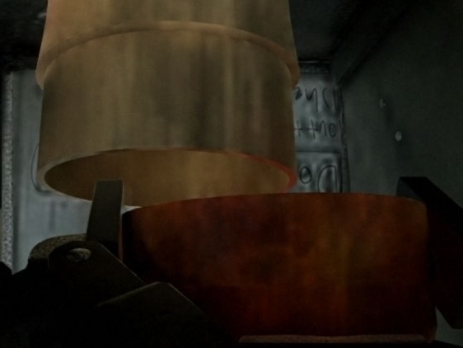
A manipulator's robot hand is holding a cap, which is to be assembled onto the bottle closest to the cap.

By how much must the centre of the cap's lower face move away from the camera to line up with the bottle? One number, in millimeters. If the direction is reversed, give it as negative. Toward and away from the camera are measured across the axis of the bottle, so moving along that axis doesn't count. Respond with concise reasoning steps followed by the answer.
Leading end at (265, 215), bottle at (165, 184)
Gap along the axis ≈ 8.9 mm
Pushed straight on, it lands at (263, 181)
Its miss has a component of 2.2 px nearer to the camera
Scale that way ≈ 0.89 px/mm
Offset = 2.2 / 0.89 = 2.5 mm
Answer: 2.5
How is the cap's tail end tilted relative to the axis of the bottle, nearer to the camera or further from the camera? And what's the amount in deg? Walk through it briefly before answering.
If it were straight, the cap would be seen about 79° from end-on
It's seen about 83° from end-on
Its tail end leans 83 - 79 = 4° further from the camera, so its leading end points nearer to the camera
Answer: Further, 4°
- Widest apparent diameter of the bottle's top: 261 px
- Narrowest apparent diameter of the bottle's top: 62 px
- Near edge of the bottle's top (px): (152, 146)
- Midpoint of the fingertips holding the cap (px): (253, 199)
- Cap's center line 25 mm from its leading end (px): (271, 317)
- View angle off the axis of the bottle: 77°
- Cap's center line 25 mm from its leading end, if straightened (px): (269, 317)
